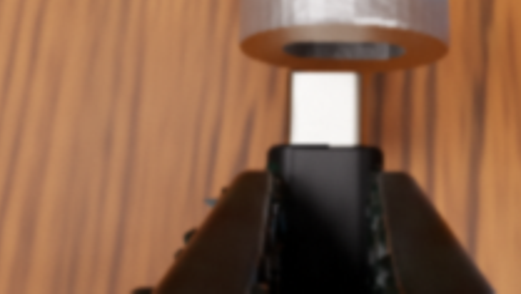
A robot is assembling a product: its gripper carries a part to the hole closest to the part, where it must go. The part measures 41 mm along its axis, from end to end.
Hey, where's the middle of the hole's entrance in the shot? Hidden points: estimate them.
(343, 50)
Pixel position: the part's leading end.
(326, 74)
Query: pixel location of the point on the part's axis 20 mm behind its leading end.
(323, 281)
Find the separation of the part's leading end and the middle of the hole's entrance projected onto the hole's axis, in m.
0.0018 m
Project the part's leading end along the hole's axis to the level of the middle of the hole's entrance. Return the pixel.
(326, 57)
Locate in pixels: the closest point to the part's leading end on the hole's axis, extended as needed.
(343, 67)
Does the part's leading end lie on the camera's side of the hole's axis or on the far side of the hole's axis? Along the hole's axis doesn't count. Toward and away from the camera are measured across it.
Far side
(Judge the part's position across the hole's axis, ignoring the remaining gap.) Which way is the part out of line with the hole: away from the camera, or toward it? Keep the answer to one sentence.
It is out of line away from the camera.
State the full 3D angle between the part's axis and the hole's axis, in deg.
2°
